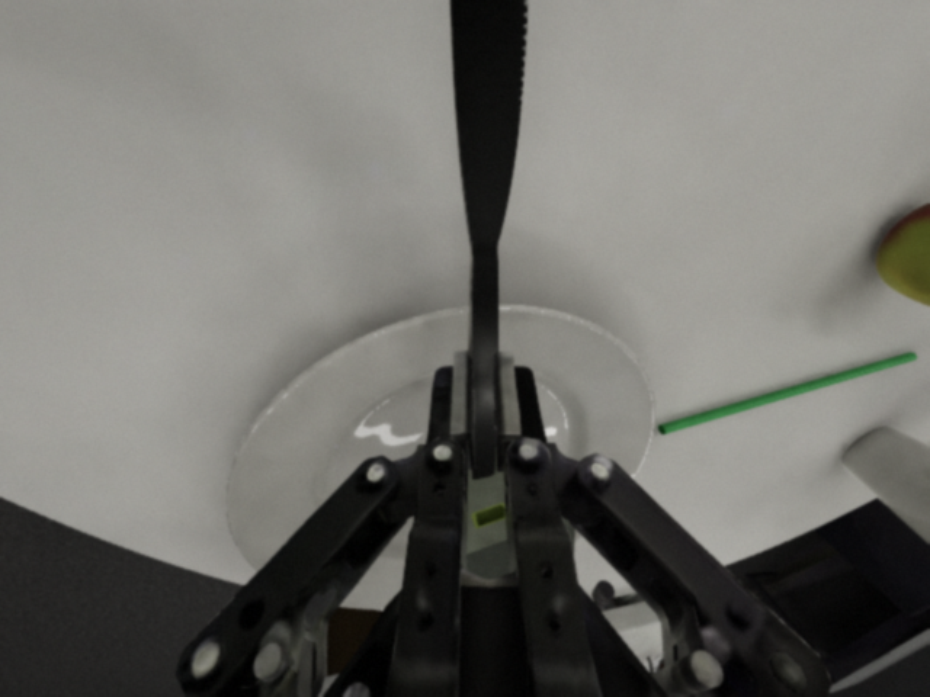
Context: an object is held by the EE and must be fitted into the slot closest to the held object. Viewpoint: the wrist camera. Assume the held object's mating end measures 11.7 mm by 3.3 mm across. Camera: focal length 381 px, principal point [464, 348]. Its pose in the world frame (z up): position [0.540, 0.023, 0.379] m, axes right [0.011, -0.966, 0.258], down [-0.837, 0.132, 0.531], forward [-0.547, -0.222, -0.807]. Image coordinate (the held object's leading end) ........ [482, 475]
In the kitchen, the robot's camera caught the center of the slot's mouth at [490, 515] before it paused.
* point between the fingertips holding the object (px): [482, 367]
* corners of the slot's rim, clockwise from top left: [474, 514], [502, 504], [507, 516], [478, 526]
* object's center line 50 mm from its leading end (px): [482, 399]
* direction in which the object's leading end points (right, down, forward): [0.03, 0.80, 0.60]
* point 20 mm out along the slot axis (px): [486, 493]
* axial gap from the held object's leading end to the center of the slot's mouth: 34.4 mm
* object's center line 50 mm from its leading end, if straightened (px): [467, 398]
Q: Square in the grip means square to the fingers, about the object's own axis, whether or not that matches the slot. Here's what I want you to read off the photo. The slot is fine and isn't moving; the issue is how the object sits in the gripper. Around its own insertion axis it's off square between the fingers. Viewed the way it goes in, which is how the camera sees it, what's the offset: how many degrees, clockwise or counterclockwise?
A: 14.5 degrees counterclockwise
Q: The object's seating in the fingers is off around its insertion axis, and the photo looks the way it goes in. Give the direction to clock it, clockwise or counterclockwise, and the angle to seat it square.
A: clockwise, 14.5°
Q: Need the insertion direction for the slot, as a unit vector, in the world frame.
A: [-0.99, -0.16, 0.00]
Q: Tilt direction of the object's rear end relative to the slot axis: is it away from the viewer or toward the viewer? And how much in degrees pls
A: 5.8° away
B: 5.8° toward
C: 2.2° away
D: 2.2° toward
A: D
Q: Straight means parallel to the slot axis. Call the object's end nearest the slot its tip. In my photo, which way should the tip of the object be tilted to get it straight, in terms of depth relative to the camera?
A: Toward the camera
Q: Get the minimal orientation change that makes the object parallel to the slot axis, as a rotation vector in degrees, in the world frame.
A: [0, 3, 6]
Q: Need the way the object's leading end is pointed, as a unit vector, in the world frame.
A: [-1.00, -0.05, -0.05]
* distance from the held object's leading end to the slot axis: 0.1 mm
